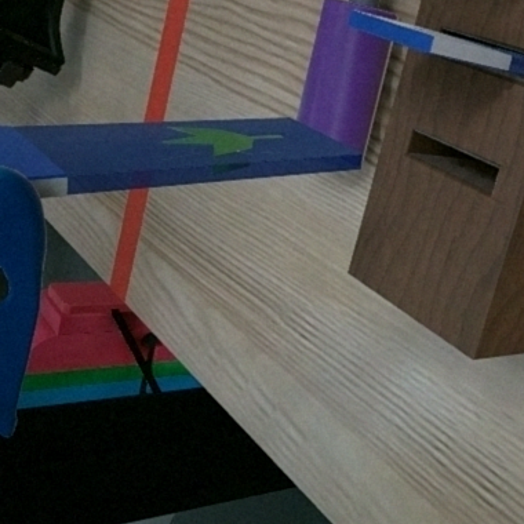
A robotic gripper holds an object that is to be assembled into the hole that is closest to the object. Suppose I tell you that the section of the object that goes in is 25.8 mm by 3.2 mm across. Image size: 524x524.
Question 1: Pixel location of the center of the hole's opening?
[448, 159]
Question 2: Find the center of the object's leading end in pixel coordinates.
[323, 142]
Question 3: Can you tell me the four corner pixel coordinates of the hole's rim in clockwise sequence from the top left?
[411, 127], [498, 166], [489, 195], [403, 153]
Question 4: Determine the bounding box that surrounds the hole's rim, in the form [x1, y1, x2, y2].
[403, 127, 498, 195]
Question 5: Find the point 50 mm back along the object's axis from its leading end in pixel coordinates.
[62, 157]
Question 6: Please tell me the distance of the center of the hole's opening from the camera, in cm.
18.5 cm
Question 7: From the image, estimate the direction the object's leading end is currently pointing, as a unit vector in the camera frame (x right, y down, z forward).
[0.73, -0.08, 0.68]
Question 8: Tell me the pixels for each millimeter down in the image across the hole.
4.6
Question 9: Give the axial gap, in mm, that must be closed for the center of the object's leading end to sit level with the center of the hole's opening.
30 mm
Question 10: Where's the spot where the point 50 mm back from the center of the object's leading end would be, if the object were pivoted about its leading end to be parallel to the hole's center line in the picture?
[66, 112]
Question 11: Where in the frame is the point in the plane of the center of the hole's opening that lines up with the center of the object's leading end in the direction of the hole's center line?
[433, 154]
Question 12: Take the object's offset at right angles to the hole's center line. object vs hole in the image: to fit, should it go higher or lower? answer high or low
low
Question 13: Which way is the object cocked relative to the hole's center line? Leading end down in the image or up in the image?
up
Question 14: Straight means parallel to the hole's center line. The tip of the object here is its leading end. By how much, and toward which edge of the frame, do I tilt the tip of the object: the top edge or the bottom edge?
8° toward the bottom edge
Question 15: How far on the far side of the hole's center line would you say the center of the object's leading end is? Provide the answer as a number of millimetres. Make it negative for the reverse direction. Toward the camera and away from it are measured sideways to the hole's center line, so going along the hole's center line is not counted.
+5
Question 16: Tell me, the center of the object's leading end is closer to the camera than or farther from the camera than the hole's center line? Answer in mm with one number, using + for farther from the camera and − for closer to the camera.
+5
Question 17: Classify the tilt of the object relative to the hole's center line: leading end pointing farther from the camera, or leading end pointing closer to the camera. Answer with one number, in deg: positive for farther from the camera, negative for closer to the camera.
-1
